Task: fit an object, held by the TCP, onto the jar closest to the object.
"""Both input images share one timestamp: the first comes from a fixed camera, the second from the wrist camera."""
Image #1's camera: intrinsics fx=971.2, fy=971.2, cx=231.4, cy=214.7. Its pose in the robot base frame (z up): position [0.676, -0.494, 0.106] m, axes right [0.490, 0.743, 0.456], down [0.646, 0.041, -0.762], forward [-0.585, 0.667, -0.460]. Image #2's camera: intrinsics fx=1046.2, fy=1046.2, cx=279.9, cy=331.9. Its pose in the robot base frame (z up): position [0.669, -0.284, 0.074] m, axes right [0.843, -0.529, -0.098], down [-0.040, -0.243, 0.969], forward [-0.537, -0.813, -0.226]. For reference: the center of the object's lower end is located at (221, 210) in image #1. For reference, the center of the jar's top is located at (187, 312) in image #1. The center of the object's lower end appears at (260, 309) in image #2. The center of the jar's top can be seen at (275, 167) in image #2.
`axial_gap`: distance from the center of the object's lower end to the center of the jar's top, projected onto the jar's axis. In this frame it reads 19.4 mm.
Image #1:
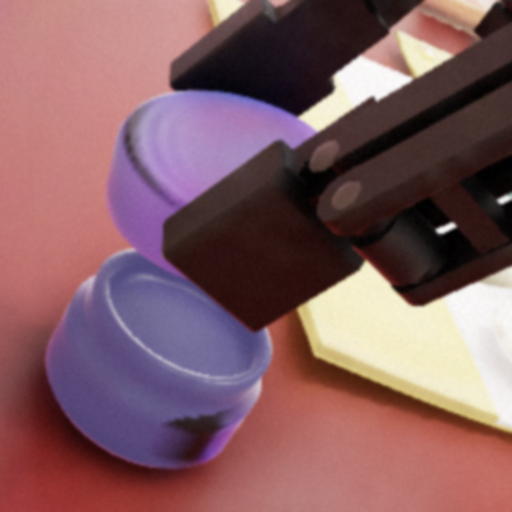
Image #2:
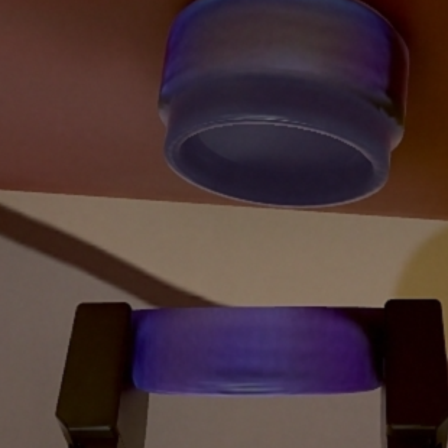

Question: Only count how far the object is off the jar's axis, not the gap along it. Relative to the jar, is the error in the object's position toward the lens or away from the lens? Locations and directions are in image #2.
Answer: Away from the lens

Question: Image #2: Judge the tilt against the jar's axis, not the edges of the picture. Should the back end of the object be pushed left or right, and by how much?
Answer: Left, 6.5°

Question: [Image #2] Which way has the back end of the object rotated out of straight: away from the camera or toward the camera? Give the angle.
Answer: Away from the camera, 12.9°
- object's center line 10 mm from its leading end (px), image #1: (237, 156)
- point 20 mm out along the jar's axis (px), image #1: (244, 217)
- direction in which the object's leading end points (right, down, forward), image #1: [-0.24, 0.77, 0.59]
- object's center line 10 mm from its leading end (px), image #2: (260, 382)
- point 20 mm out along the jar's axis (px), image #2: (260, 307)
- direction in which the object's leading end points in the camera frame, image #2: [-0.01, -1.00, 0.00]
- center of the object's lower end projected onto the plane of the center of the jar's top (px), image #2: (274, 177)
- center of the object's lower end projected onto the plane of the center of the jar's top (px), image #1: (166, 303)

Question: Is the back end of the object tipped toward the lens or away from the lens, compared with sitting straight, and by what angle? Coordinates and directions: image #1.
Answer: Toward the lens, 9.6°

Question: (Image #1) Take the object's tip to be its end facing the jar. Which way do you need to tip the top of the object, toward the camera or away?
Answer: away
